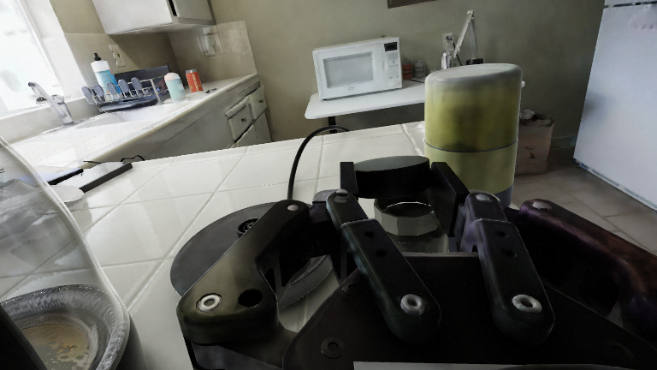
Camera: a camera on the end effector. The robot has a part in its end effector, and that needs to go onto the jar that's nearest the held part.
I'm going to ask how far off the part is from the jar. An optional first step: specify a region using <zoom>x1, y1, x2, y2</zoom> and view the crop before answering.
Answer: <zoom>260, 100, 450, 290</zoom>
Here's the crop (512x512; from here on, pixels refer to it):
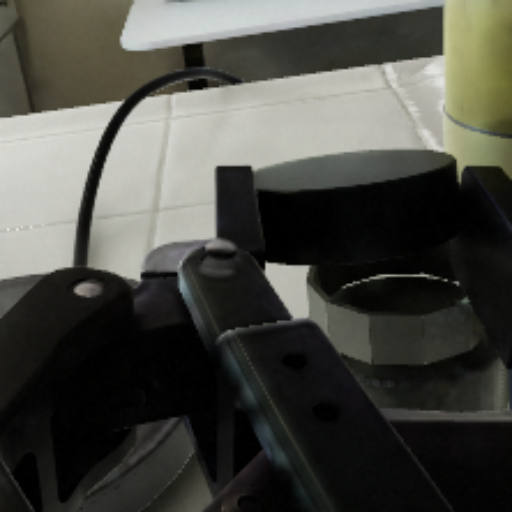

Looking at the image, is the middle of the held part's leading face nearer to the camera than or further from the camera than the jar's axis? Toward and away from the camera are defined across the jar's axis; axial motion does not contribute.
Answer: Nearer

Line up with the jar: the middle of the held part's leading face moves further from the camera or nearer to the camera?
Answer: Further

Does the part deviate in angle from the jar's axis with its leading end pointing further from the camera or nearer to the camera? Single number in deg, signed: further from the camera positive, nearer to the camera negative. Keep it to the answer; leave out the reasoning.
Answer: -12.8

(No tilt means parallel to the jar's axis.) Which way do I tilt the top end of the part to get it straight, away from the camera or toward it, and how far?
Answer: Toward the camera, 12.8 degrees
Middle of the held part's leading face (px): (348, 237)
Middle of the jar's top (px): (399, 267)
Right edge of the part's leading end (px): (461, 226)
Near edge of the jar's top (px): (404, 317)
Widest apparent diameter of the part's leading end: 222 px
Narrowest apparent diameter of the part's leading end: 51 px
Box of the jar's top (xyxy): [306, 227, 494, 316]
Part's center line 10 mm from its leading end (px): (343, 189)
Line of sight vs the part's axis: 76.2°
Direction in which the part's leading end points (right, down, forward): [0.14, 0.97, 0.21]
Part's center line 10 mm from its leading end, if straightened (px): (344, 192)
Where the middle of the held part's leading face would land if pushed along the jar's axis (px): (351, 276)
